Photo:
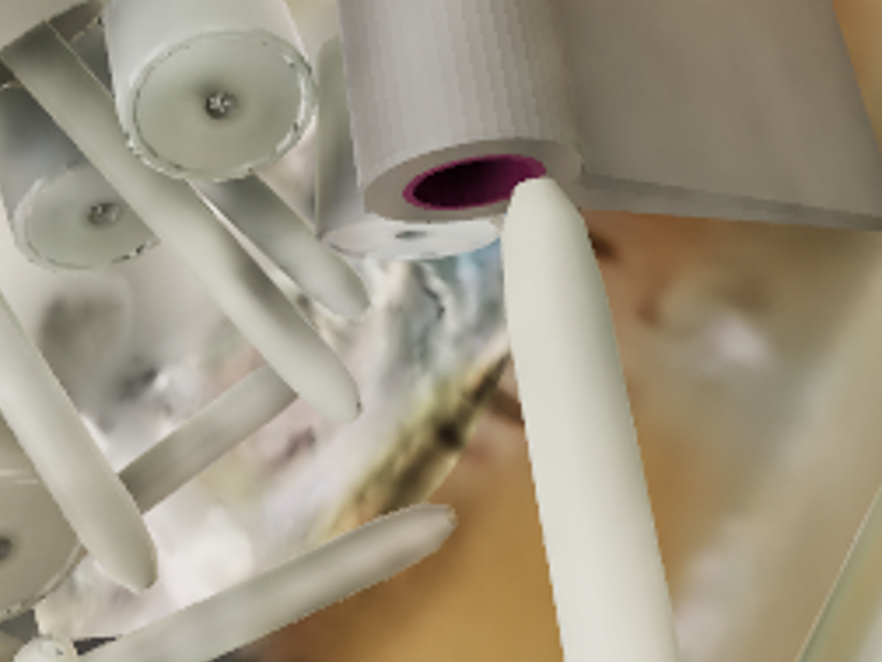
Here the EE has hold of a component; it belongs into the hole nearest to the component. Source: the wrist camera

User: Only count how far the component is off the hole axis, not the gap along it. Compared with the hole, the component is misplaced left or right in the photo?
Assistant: Right

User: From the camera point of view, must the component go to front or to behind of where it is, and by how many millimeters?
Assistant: To behind, 6.1 mm
